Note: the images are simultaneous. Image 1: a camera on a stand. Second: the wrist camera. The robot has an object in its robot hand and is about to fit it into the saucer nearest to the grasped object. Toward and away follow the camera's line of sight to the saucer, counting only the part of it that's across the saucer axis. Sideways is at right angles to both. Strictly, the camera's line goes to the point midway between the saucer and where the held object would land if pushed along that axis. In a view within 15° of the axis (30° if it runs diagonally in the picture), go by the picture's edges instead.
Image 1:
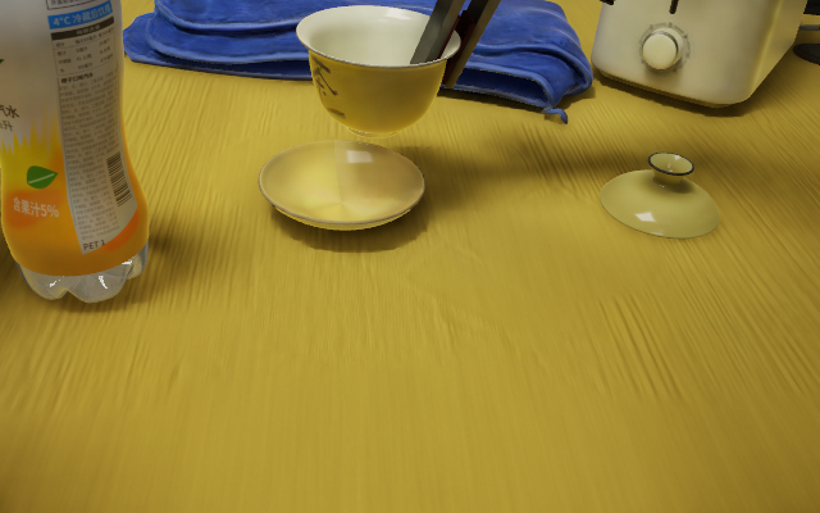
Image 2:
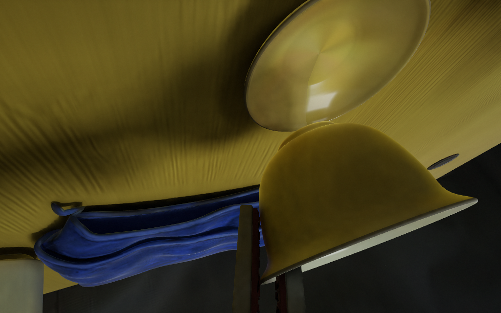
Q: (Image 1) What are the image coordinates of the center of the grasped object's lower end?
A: (373, 125)
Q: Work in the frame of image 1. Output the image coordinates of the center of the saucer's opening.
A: (342, 177)
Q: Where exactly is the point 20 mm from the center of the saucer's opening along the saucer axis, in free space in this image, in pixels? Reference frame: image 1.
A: (343, 147)
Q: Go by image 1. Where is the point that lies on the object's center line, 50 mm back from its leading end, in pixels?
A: (378, 43)
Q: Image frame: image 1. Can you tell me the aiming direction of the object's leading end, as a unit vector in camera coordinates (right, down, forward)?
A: [-0.08, 0.81, 0.58]
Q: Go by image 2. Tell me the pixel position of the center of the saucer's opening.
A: (333, 75)
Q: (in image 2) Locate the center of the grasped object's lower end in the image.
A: (307, 141)
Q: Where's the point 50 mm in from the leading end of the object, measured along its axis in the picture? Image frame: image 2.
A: (354, 235)
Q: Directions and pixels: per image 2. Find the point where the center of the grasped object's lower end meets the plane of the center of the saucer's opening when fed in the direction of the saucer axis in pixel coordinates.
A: (289, 106)
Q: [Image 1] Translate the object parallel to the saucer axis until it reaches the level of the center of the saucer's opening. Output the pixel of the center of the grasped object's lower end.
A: (371, 161)
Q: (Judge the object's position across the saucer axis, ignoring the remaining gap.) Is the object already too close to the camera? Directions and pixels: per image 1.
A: No
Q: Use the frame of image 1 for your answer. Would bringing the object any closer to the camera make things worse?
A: No
